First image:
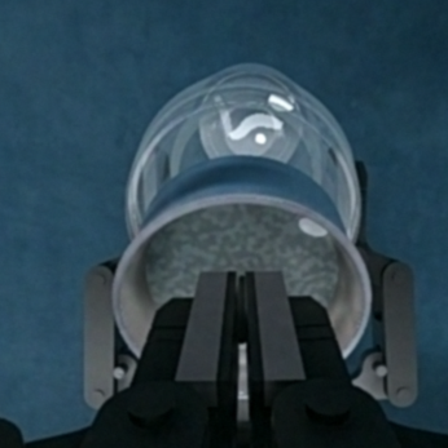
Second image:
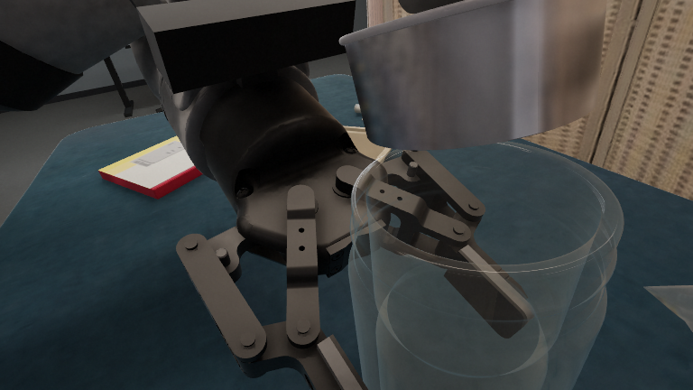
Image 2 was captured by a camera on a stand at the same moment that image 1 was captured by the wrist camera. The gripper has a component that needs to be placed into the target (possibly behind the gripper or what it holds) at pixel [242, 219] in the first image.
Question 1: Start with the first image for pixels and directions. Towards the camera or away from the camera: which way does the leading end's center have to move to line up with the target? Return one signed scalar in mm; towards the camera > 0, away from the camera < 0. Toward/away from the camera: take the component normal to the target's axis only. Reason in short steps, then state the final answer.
The first image: leading end at [242, 255], target at [242, 219]
The second image: leading end at [469, 114], target at [473, 187]
Let g be the gap along the axis, d the offset away from the first image's camera, and s the offset to the right in the first image
s ≈ 0.5 mm
In the first image it looks 8.1 mm out along the axis: 0.3 g + 0.96 d - 0.01 s = 8.1
In the second image it looks 16.5 mm out along the axis: 0.86 g + 0.33 d - 0.39 s = 16.5
Solving: g = 18.4 mm, d = 2.7 mm
Final answer: 2.7
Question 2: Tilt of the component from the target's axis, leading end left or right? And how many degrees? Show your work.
Leading end at [242, 255]
30 mm back along its center line: [242, 342]
If it were straight, that would be at [238, 316]
The difference has a component of 5.2 px right
At about 5.49 px/mm, that's 5.2 / 5.49 = 0.9 mm
Its rear end leans asin(0.9 / 30) = 2° that way, so its leading end points left
Final answer: 2° left
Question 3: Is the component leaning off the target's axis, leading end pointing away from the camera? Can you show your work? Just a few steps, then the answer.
If it were straight, the component would be seen about 21° from end-on
It's seen about 32° from end-on
Its rear end leans 32 - 21 = 11° away from the camera, so its leading end points towards the camera
Final answer: no
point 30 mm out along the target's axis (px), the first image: [239, 262]
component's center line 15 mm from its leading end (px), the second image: [462, 44]
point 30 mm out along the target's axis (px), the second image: [485, 61]
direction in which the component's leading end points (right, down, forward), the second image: [0.23, 0.90, 0.38]
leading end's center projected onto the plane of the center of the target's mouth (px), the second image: [463, 183]
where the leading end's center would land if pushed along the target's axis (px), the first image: [243, 229]
